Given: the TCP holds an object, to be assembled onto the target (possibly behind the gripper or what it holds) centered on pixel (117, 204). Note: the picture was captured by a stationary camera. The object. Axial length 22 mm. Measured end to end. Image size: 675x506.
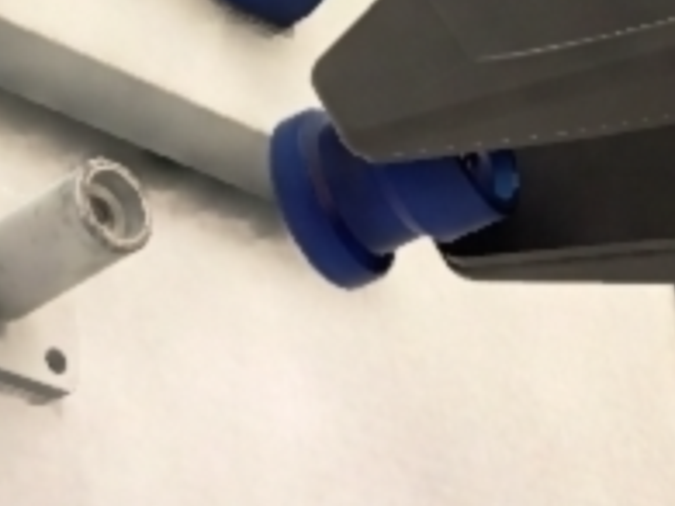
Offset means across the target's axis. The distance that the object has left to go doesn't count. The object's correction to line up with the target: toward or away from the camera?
Toward
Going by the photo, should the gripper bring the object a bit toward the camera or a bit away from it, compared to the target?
A bit toward the camera, 0.7 mm.
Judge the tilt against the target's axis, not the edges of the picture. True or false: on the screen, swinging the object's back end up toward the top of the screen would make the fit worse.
False
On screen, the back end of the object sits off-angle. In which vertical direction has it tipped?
Down
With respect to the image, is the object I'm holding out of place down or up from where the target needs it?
down
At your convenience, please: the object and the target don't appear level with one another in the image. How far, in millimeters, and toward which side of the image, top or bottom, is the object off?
Toward the bottom, 8.1 mm
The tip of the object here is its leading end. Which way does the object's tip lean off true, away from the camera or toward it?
Toward
